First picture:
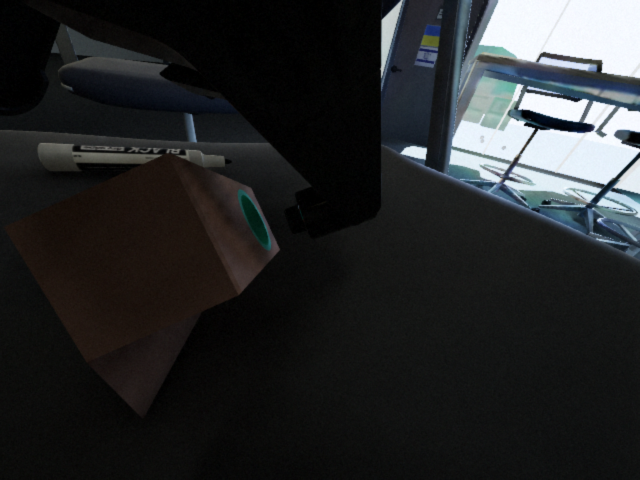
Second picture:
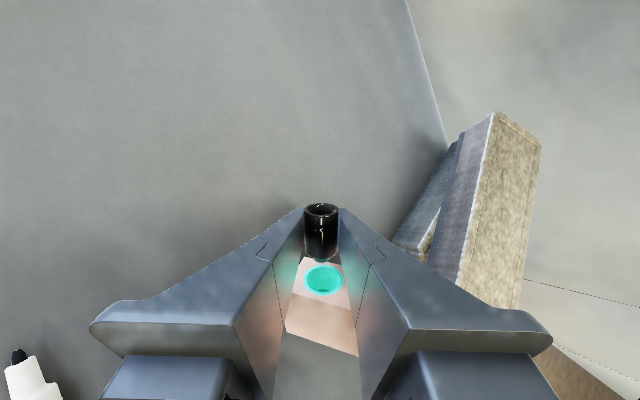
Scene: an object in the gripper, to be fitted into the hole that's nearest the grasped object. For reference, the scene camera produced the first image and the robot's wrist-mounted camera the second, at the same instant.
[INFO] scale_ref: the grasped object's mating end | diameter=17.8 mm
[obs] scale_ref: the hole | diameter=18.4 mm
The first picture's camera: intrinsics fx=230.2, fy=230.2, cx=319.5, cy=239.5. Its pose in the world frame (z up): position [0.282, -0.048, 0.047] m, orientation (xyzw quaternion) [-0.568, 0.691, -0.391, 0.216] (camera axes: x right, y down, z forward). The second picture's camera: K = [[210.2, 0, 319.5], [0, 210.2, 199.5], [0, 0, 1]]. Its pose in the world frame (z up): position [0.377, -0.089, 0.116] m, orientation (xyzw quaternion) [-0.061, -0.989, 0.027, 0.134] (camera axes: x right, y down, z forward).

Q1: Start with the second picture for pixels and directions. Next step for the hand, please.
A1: Swing the object's back end 4 deg towards the camera, pivoting on its leading end. Move the object 1 mm right and 6 mm towards the camera. Then push it straight in.
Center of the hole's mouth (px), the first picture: (255, 220)
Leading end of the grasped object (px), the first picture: (288, 222)
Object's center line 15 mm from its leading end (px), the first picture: (328, 207)
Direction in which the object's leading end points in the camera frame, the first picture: [-0.94, 0.34, -0.02]
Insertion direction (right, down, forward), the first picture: [-0.91, 0.40, 0.01]
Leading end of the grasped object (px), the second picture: (321, 258)
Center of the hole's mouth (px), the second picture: (323, 278)
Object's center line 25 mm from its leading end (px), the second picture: (321, 216)
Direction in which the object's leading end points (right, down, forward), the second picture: [0.00, 0.94, 0.34]
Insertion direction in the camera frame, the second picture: [-0.01, 0.91, 0.41]
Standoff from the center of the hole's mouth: 9 mm
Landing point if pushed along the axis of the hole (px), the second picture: (321, 271)
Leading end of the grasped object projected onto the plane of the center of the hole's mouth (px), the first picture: (264, 233)
